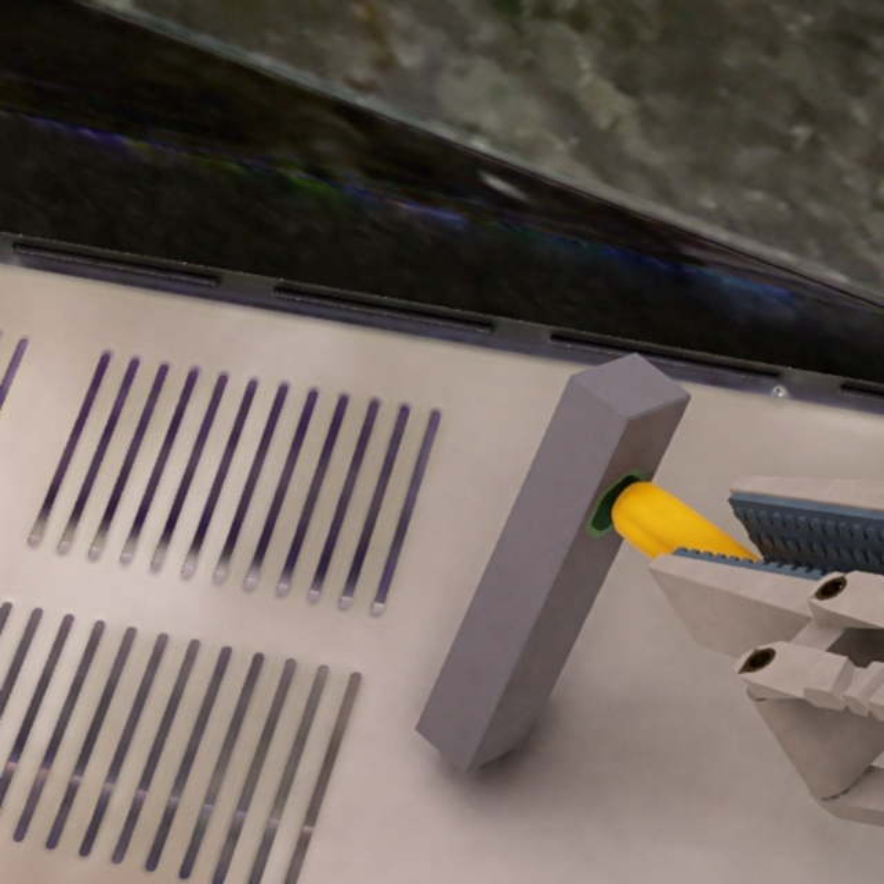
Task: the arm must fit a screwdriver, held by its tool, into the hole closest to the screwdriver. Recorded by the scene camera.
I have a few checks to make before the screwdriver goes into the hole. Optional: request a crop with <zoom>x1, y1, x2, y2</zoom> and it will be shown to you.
<zoom>520, 400, 700, 580</zoom>
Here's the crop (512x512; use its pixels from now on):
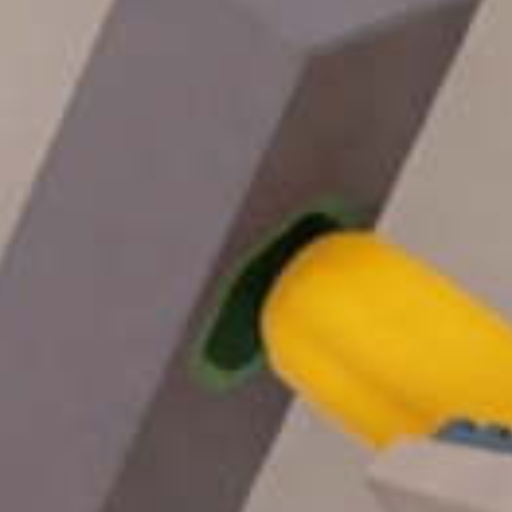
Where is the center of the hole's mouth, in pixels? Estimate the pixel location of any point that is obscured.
x=273, y=292
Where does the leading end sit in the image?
x=299, y=283
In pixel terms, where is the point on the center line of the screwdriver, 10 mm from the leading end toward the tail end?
x=403, y=361
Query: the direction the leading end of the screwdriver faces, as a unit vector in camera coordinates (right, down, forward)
[-0.69, -0.53, 0.49]
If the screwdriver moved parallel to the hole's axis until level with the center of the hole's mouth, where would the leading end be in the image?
x=274, y=263
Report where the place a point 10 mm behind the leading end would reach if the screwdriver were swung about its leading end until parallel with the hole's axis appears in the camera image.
x=403, y=366
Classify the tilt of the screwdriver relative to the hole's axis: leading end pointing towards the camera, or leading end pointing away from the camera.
away
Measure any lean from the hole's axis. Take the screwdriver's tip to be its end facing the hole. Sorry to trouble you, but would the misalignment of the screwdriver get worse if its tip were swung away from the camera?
Yes
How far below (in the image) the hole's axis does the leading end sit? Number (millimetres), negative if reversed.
-2
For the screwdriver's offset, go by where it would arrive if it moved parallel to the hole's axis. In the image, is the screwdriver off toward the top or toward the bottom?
Top
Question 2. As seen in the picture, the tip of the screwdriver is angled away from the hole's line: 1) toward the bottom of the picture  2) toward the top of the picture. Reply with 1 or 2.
1
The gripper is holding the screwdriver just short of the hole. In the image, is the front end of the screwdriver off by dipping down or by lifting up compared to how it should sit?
down
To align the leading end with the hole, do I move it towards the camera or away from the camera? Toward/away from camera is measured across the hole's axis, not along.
away
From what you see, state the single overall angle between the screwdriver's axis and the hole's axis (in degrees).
4
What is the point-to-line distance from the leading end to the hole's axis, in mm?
4
